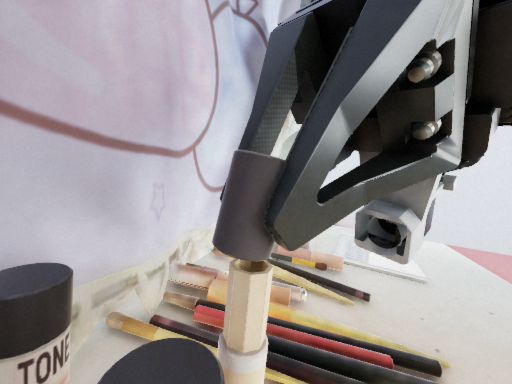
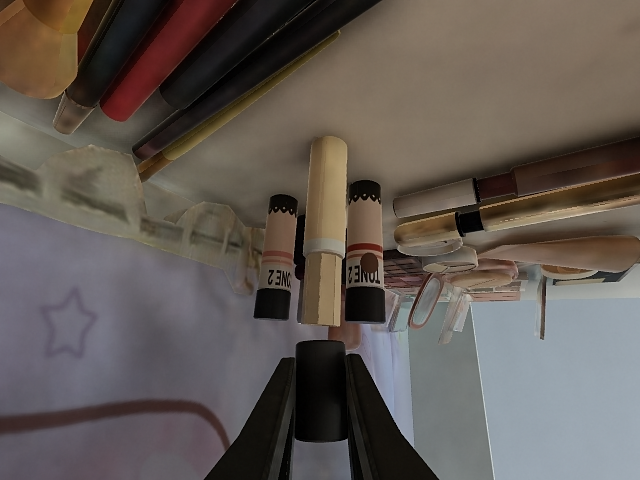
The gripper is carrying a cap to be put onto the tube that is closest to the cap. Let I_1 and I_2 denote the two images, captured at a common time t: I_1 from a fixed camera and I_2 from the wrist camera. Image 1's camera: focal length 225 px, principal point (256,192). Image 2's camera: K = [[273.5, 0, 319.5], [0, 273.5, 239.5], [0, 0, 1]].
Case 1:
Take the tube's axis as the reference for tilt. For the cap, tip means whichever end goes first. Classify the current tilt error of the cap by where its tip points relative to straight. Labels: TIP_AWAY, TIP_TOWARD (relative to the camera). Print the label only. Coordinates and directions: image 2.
TIP_AWAY
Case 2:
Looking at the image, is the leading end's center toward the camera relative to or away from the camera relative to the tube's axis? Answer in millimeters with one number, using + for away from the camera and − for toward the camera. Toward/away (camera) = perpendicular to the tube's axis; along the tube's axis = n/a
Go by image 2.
+5.1
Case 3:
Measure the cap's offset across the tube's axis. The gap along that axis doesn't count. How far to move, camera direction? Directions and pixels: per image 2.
5.1 mm toward the camera.
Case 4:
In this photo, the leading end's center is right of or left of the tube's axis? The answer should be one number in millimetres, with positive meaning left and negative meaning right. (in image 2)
-0.3
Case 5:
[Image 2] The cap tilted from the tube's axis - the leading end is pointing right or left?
left
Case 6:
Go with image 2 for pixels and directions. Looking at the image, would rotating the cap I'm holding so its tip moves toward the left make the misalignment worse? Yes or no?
Yes
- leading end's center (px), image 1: (241,249)
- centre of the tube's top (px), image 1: (251,264)
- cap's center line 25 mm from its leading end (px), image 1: (261,170)
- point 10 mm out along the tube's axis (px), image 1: (254,234)
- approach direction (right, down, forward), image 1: [-0.11, 0.99, 0.10]
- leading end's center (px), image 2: (320,343)
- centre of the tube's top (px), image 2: (320,325)
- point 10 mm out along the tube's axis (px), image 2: (319,354)
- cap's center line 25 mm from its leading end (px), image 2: (321,422)
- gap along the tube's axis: 6.1 mm
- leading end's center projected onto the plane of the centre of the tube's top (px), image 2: (321,326)
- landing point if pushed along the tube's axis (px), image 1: (239,267)
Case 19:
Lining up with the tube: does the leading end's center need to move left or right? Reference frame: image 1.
right
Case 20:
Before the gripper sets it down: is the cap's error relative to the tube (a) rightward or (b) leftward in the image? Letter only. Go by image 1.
b
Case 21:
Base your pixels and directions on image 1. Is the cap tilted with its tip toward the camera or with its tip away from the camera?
It's tilted 2° with its tip toward the camera.
